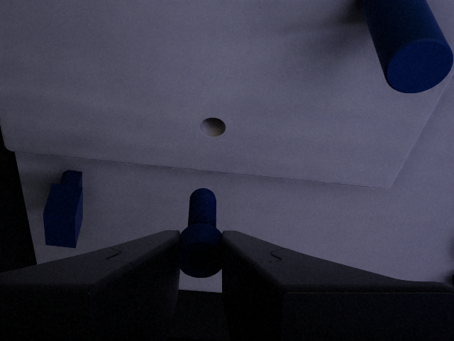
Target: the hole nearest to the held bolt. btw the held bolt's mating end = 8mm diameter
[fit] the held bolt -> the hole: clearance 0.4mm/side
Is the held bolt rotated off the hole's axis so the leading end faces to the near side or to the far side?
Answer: Far side
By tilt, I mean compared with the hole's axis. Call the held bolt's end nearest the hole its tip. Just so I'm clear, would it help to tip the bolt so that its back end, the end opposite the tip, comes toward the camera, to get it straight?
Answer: No
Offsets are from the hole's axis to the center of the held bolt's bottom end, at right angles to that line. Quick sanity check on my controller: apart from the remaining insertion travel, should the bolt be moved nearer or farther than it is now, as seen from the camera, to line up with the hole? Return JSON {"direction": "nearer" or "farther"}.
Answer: {"direction": "farther"}
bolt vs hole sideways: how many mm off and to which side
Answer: 2.3 mm, left
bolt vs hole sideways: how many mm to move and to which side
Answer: 2.3 mm, right
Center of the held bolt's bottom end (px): [203, 199]
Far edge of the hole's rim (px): [212, 136]
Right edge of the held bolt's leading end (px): [216, 199]
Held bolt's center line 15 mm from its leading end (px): [201, 229]
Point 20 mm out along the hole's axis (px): [211, 168]
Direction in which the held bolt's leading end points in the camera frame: [-0.02, -0.52, 0.86]
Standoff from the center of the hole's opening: 35.9 mm
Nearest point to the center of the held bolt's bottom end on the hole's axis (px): [210, 205]
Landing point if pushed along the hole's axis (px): [206, 121]
